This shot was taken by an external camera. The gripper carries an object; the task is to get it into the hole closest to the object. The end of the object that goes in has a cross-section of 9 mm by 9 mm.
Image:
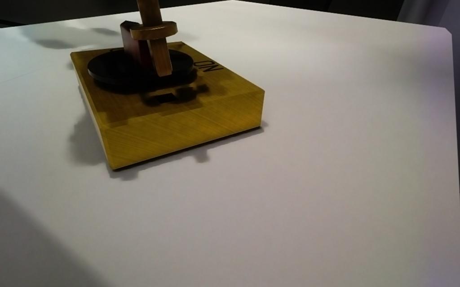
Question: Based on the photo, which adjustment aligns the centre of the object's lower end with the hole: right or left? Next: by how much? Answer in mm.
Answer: 0 mm
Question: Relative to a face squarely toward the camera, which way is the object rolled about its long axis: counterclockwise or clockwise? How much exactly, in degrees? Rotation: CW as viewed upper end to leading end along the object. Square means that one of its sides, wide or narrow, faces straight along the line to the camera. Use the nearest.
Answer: Hard to tell from this view: probably between 16° clockwise and 15° counterclockwise. I'd look again from closer, or from another side.
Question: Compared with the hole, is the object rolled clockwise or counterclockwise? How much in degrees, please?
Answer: Unclear from this view: somewhere between 18° clockwise and 13° counterclockwise. I'd look again from closer, or from another side.
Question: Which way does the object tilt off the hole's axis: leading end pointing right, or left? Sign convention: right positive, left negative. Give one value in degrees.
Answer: +7
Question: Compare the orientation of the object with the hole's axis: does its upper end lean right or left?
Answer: Left
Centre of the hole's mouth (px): (166, 98)
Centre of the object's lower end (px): (164, 74)
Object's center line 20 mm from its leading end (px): (156, 38)
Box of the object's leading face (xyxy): [156, 71, 172, 77]
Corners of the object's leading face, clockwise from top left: (156, 73), (169, 71), (172, 74), (159, 77)
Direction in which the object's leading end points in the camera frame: [0.08, 0.83, 0.55]
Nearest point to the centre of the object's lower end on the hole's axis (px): (163, 74)
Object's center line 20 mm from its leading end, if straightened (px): (160, 38)
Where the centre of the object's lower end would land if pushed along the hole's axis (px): (166, 98)
